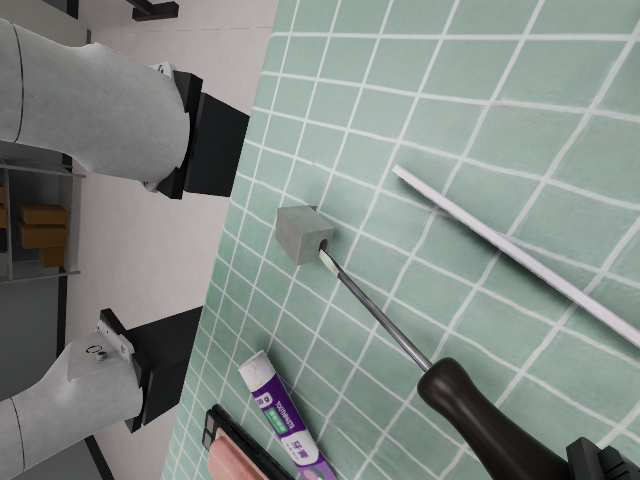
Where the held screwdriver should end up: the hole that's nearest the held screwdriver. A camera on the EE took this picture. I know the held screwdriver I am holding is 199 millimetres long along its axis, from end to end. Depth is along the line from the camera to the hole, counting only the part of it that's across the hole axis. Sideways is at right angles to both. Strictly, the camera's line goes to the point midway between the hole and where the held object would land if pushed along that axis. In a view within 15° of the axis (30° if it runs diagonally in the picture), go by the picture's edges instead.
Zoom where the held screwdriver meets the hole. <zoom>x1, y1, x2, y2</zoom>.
<zoom>280, 200, 380, 300</zoom>
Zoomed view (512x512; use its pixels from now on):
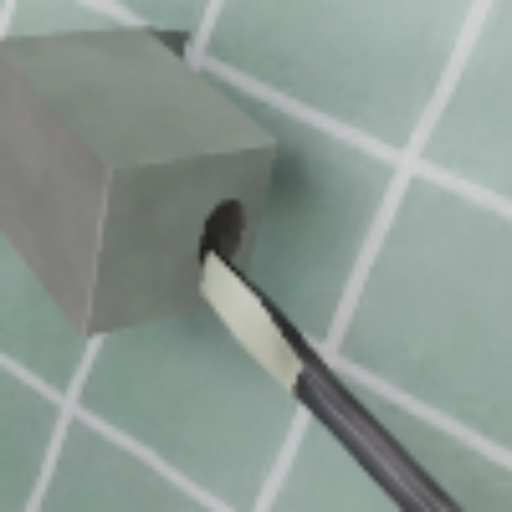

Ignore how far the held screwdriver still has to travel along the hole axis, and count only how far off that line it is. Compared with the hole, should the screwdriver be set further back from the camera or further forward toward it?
Further back

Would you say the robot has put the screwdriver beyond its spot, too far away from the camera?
No

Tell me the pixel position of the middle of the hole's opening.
x=222, y=235

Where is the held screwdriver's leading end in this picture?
x=207, y=269

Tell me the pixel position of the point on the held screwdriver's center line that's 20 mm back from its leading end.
x=283, y=351

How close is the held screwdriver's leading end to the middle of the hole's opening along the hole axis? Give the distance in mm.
10 mm
